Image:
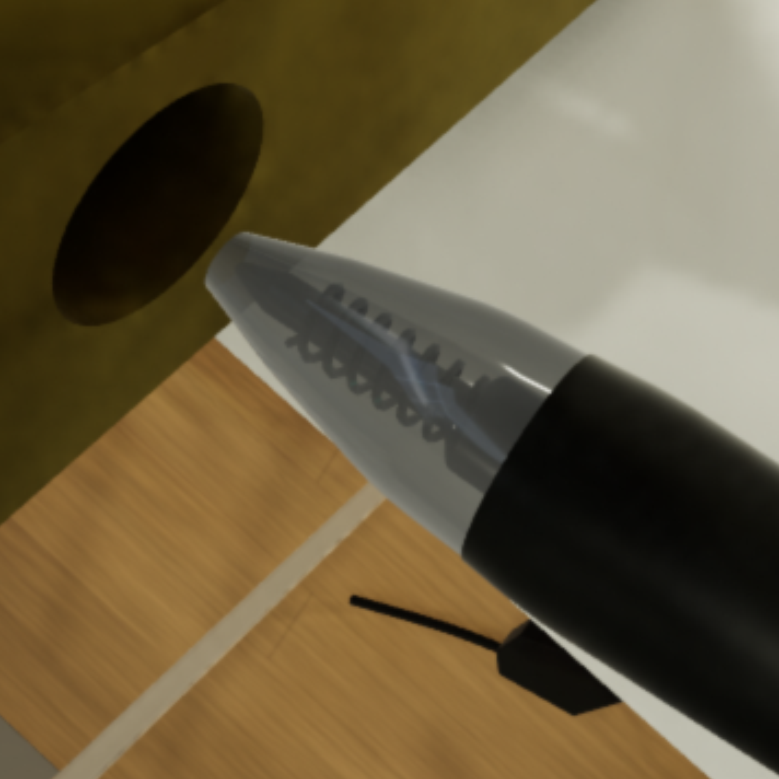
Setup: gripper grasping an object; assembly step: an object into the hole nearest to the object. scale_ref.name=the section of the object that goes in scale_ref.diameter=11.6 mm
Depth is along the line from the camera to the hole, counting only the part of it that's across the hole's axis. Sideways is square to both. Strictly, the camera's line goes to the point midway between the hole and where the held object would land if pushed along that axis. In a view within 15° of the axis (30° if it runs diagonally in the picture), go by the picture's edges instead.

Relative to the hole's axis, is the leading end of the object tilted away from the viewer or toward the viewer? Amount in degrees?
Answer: 1° toward

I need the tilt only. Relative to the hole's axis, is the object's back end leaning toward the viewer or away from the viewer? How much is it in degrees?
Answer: 1° away

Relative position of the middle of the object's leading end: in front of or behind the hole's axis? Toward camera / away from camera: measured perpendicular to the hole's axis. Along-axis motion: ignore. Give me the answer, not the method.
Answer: Behind

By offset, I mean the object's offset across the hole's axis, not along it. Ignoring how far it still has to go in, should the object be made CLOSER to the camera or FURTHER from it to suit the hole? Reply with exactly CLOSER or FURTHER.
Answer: CLOSER

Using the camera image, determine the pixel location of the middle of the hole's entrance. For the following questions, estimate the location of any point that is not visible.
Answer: (165, 204)

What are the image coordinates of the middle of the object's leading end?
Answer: (228, 260)

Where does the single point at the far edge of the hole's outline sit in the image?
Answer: (215, 238)

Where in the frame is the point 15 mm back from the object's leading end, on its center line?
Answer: (481, 423)

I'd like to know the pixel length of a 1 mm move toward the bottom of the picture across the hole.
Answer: 21.7

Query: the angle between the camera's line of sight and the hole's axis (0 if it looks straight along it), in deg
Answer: 63

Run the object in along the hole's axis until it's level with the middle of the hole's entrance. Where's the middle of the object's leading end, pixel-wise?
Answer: (174, 225)

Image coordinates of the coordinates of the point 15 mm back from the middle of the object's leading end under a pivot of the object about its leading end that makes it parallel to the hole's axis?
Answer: (478, 425)

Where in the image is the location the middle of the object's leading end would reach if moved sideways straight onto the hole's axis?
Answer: (220, 240)

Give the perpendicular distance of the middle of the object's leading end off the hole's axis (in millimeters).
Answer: 2.1
